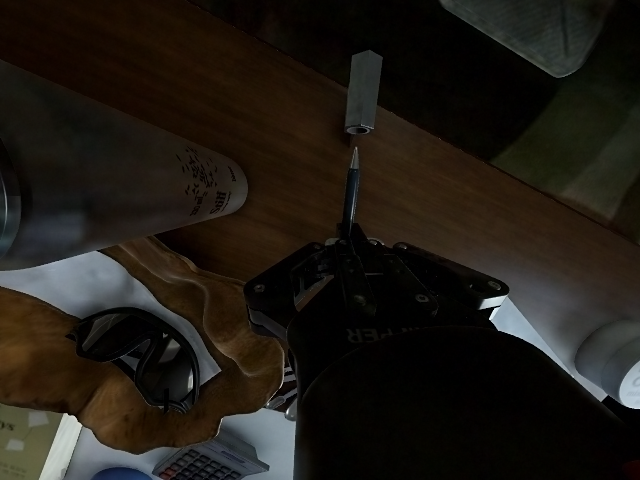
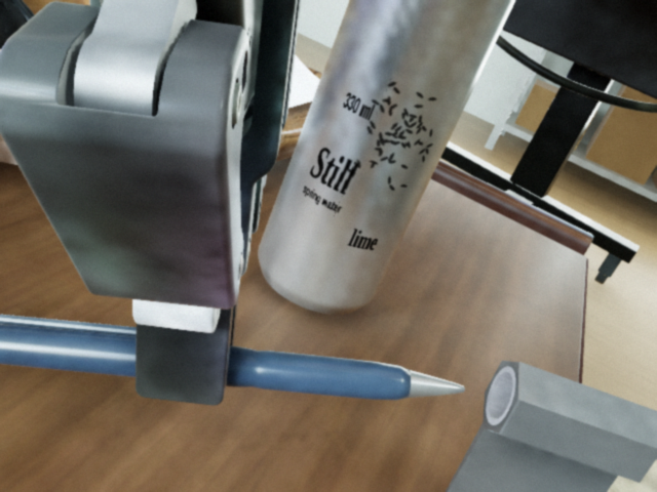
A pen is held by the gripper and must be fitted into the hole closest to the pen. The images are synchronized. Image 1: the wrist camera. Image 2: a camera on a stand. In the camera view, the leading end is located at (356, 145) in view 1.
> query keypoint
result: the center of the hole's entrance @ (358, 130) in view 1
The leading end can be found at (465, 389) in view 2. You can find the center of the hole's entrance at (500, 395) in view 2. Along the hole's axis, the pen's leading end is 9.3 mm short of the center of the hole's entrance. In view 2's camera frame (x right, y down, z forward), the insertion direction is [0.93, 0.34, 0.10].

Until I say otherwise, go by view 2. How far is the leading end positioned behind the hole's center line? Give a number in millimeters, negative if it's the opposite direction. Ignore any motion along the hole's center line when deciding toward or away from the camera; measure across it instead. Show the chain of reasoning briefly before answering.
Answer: View 2: leading end at (465, 389), hole at (500, 395)
View 1: leading end at (356, 145), hole at (358, 130)
Let g be the gap along the axis, d the offset away from view 2's camera, and s the offset downward in view 2
s ≈ 1.6 mm
In view 2 it looks 8.8 mm out along the axis: 0.92 g + 0.4 d = 8.8
In view 1 it looks 0.0 mm across the axis (right is positive): -0.94 d + 0.35 s = 0.0
Solving: g = 9.3 mm, d = 0.6 mm
So: 0.6
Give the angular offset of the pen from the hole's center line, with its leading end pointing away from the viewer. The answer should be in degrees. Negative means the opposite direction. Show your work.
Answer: If it were straight, the pen would be seen about 69° from end-on
It's seen about 75° from end-on
Its rear end leans 75 - 69 = 6° away from the viewer, so its leading end points toward the viewer
So: -6
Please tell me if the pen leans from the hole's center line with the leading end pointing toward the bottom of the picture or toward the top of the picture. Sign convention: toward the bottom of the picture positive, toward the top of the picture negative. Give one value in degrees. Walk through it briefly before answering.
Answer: Leading end at (465, 389)
50 mm back along its center line: (274, 370)
If it were straight, that would be at (285, 326)
The difference has a component of 46.2 px toward the bottom of the picture
At about 3.96 px/mm, that's 46.2 / 3.96 = 11.7 mm
Its rear end leans asin(11.7 / 50) = 14° that way, so its leading end points toward the top of the picture
So: -14
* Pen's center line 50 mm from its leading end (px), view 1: (349, 211)
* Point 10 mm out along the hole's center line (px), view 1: (356, 146)
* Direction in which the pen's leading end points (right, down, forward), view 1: [0.03, -0.88, -0.48]
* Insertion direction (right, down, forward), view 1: [0.07, -0.97, -0.25]
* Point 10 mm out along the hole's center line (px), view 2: (465, 383)
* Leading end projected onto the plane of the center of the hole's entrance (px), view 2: (497, 400)
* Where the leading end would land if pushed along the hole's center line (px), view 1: (358, 131)
